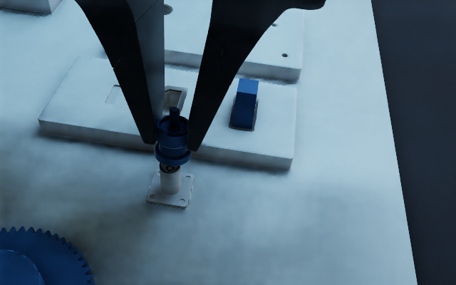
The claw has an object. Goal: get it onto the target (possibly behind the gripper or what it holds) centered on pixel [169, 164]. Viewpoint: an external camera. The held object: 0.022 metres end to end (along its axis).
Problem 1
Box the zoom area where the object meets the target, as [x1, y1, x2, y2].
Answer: [110, 70, 230, 190]
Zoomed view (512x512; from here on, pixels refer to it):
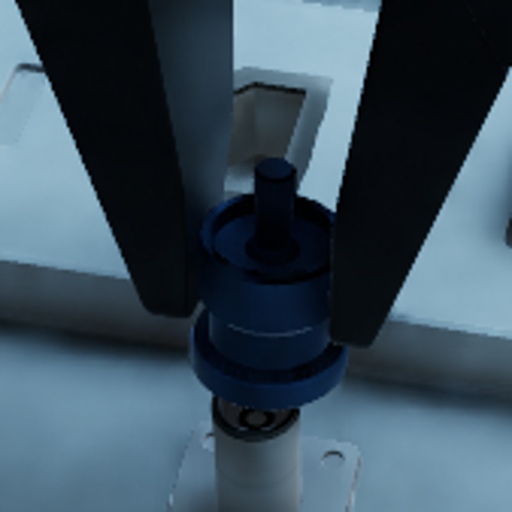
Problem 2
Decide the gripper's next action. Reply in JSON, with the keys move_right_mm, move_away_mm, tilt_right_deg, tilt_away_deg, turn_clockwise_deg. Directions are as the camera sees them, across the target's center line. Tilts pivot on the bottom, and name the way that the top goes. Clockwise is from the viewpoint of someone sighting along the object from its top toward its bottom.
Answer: {"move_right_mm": -1.5, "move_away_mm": -3.6, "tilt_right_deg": -3, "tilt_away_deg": -7, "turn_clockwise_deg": 0}
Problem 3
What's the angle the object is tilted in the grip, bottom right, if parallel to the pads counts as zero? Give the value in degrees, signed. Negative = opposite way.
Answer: 0
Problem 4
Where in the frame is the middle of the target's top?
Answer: (255, 402)
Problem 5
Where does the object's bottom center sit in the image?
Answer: (269, 360)
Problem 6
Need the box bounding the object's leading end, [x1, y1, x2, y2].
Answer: [190, 309, 347, 413]
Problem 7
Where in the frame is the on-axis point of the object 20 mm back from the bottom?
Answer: (274, 189)
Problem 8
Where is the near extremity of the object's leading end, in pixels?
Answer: (272, 413)
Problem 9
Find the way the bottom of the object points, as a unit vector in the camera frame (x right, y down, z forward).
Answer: [-0.10, 0.76, 0.64]
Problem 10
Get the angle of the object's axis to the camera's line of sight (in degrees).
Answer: 48°
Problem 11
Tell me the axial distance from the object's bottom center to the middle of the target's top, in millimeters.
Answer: 1.9 mm
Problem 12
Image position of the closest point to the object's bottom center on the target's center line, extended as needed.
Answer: (254, 389)
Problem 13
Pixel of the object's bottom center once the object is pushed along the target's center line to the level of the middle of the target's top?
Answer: (269, 373)
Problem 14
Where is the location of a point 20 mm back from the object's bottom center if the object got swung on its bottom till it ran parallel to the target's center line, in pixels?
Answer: (264, 209)
